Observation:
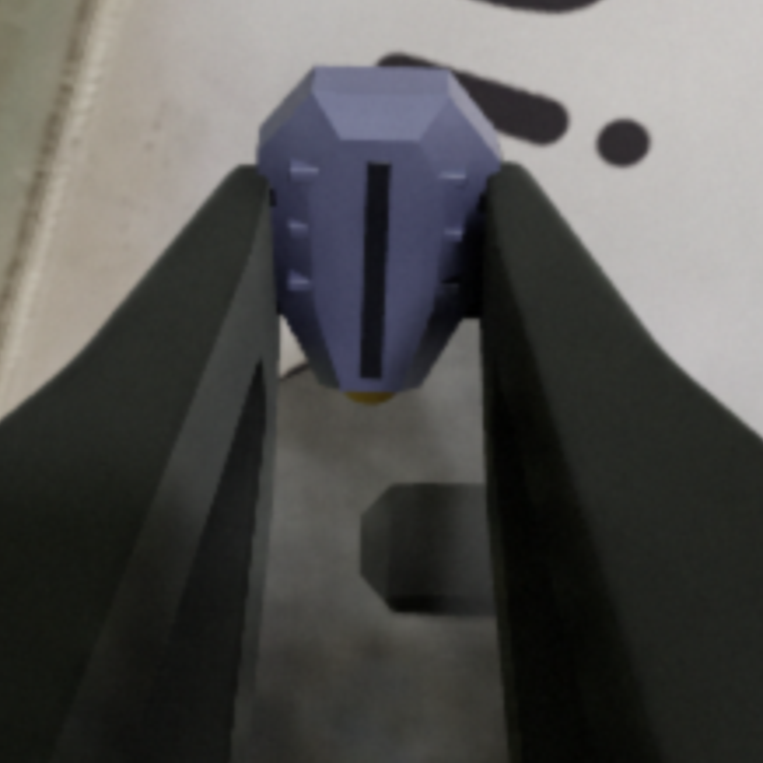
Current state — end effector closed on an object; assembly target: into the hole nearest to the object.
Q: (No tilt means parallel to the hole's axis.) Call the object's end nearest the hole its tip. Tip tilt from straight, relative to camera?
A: 3° away from the camera.
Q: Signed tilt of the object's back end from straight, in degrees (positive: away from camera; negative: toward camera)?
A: -3°
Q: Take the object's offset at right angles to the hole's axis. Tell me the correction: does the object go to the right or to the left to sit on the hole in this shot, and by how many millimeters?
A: To the right, 10.8 millimeters
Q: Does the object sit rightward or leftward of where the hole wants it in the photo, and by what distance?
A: Leftward, 10.8 mm
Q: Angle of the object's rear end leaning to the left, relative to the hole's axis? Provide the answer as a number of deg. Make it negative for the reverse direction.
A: 0
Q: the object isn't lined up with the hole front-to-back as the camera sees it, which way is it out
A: forward, toward the camera
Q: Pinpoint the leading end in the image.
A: [369, 384]
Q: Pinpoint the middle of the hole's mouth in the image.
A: [488, 546]
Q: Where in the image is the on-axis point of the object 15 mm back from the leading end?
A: [375, 233]
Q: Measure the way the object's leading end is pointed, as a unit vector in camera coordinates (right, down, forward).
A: [-0.04, 0.89, 0.45]
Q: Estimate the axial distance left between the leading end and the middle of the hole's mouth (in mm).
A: 17.1
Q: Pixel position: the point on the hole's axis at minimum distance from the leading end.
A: [502, 386]
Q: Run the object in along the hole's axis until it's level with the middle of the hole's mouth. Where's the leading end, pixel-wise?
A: [363, 544]
